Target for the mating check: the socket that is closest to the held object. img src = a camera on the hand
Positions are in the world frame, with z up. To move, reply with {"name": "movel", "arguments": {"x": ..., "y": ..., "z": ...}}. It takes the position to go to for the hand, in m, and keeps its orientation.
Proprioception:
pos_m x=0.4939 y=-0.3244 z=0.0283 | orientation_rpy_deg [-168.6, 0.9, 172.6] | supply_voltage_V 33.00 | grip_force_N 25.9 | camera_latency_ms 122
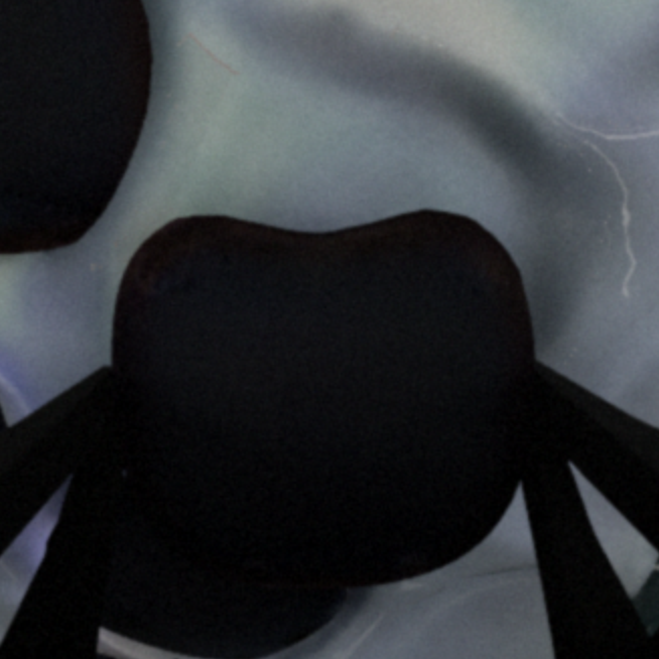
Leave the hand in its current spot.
{"name": "movel", "arguments": {"x": 0.4939, "y": -0.3244, "z": 0.0283}}
